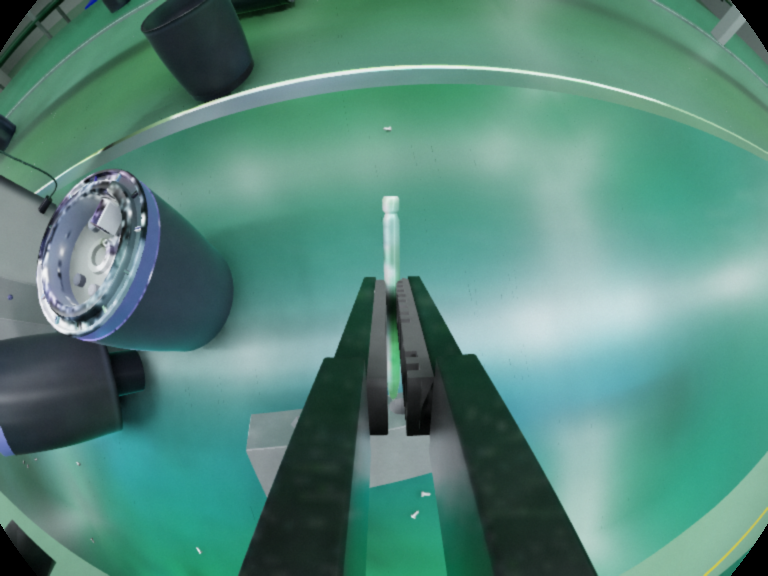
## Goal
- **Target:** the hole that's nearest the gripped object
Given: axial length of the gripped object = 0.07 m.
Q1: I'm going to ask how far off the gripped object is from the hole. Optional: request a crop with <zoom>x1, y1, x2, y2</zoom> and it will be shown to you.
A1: <zoom>330, 330, 440, 440</zoom>
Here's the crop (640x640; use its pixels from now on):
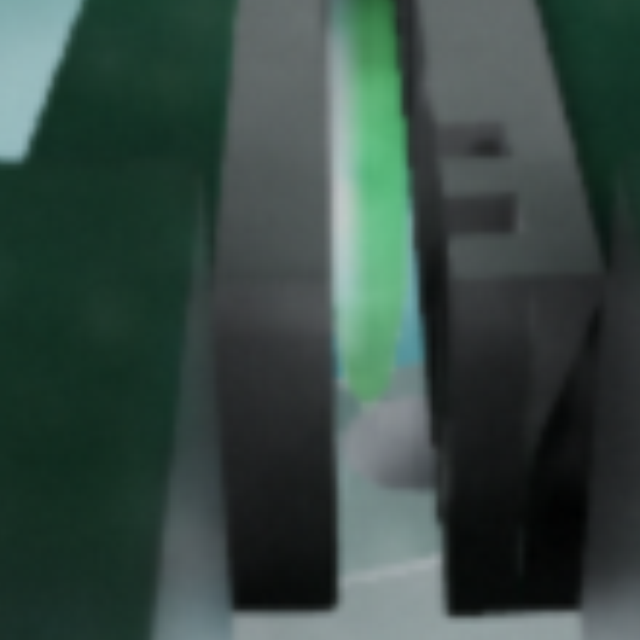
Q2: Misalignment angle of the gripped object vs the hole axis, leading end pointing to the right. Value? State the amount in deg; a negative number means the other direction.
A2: -1.1
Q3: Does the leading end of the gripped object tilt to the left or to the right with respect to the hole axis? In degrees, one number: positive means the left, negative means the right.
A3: 1.1
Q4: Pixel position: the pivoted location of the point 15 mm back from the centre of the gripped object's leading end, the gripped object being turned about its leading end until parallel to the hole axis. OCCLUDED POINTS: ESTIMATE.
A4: (361, 212)
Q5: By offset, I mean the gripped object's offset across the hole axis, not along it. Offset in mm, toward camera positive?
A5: -1.6 mm
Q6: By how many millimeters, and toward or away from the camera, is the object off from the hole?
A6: 1.6 mm away from the camera.
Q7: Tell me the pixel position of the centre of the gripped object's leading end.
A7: (368, 416)
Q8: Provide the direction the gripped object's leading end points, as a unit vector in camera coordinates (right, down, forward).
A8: [0.02, 0.96, 0.29]
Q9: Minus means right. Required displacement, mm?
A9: -3.0 mm
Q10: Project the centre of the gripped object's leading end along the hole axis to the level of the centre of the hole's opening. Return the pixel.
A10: (368, 427)
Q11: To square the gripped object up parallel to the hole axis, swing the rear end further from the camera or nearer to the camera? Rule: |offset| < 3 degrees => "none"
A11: none
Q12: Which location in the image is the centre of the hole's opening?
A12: (418, 442)
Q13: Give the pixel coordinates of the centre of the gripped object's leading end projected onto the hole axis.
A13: (418, 431)
